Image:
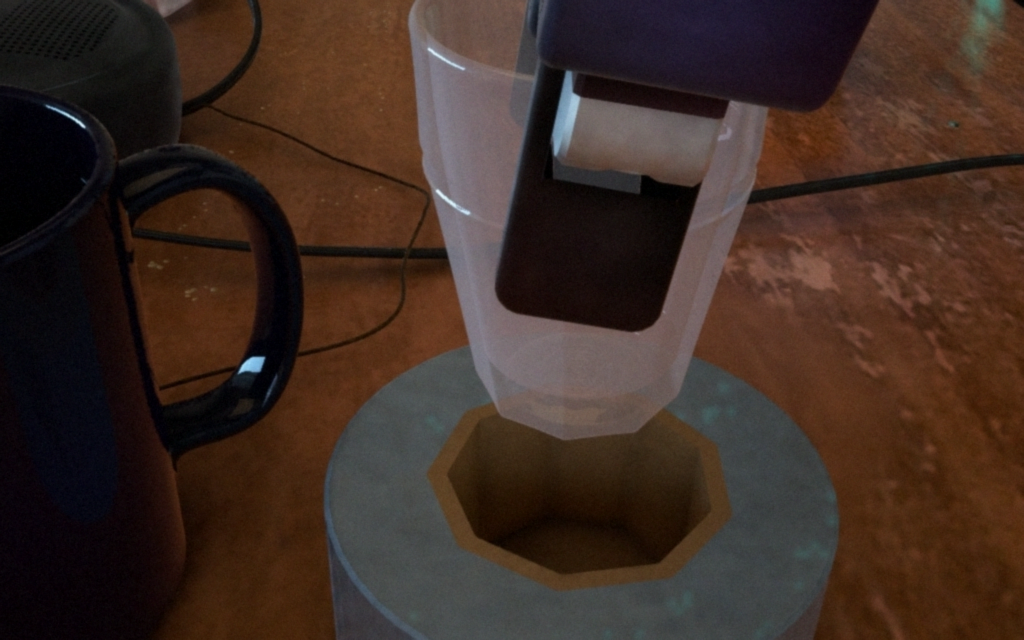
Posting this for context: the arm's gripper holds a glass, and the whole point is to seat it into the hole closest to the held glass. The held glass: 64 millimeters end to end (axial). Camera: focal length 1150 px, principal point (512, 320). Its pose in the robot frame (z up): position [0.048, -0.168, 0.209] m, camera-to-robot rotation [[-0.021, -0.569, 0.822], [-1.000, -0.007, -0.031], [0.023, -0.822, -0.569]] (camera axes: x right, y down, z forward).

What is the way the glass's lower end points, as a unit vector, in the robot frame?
[0.02, -0.02, -1.00]
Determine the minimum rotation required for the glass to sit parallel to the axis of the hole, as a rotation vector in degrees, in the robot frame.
[1, 1, 0]
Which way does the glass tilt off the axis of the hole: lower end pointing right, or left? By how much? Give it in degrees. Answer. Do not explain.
Right, 1°
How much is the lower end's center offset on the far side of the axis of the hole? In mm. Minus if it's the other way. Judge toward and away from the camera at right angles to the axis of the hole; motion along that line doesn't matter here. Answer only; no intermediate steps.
-1
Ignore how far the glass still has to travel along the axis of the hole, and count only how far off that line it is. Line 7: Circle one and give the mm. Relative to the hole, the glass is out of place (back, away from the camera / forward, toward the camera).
Forward, toward the camera, 1 mm
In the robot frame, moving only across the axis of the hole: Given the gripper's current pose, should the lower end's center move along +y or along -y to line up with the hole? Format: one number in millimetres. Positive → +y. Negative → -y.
-2
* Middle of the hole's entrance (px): (580, 476)
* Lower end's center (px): (578, 376)
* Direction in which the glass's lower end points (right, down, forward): [0.00, 0.81, 0.58]
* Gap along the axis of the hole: 23 mm
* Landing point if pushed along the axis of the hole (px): (571, 479)
